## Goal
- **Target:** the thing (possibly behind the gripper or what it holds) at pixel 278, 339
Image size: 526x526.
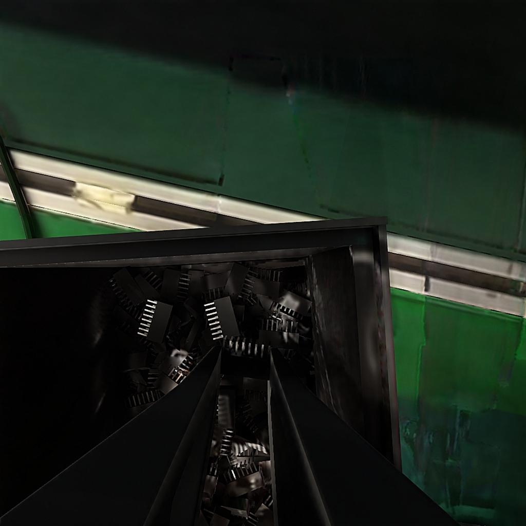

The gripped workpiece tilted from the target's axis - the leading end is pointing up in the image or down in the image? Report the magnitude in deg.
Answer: 10° up
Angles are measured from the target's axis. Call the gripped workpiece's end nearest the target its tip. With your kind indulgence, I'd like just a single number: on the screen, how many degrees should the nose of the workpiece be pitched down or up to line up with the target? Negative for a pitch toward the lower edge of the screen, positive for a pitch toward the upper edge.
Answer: -10°
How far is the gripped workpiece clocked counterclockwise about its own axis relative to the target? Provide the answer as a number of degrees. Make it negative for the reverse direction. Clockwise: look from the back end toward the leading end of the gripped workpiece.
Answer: -1
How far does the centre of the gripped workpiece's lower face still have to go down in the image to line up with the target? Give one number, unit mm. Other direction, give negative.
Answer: 2
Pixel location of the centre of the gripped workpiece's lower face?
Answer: (246, 354)
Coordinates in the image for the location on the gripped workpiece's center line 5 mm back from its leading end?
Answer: (244, 360)
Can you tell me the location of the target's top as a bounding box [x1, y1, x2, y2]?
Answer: [257, 329, 299, 350]
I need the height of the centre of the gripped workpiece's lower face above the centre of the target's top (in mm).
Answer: 30
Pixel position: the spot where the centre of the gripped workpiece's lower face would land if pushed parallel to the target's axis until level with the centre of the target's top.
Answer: (251, 335)
